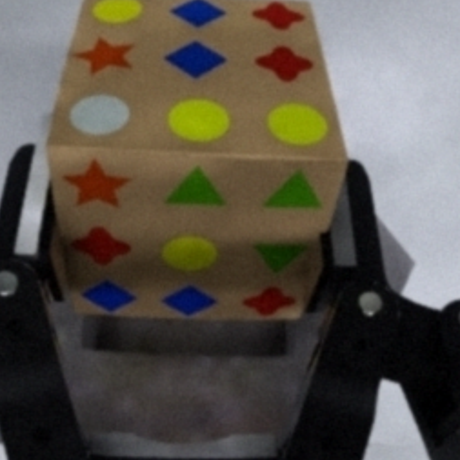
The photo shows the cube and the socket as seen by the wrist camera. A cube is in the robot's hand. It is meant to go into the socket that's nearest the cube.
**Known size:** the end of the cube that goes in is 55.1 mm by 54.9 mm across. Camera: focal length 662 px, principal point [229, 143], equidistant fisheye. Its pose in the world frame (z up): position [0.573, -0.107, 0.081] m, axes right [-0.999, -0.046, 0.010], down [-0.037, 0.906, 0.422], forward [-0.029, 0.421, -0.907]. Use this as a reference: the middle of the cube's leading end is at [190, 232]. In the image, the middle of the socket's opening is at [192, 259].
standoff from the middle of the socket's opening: 13.3 mm
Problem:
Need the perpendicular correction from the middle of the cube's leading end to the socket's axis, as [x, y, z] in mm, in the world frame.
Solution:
[-0.4, 0.3, 0.6]
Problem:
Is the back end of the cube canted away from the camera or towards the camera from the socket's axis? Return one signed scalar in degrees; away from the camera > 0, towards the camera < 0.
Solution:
+7
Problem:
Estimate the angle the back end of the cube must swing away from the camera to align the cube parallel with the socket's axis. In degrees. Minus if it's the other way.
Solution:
-7
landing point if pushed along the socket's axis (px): [190, 257]
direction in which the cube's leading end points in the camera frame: [-0.05, 0.73, 0.69]
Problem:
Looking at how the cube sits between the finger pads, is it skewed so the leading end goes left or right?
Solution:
right
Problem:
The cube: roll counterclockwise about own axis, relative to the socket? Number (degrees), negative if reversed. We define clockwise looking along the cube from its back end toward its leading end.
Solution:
+1
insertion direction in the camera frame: [-0.05, 0.64, 0.77]
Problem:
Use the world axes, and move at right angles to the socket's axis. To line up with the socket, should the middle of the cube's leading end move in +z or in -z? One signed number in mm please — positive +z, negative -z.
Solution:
+0.6
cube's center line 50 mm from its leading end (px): [194, 78]
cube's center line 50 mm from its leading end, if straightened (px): [191, 97]
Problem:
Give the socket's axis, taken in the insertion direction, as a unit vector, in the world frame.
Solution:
[0.00, 0.90, -0.43]
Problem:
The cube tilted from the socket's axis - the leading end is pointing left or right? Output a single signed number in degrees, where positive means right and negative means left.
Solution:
-1
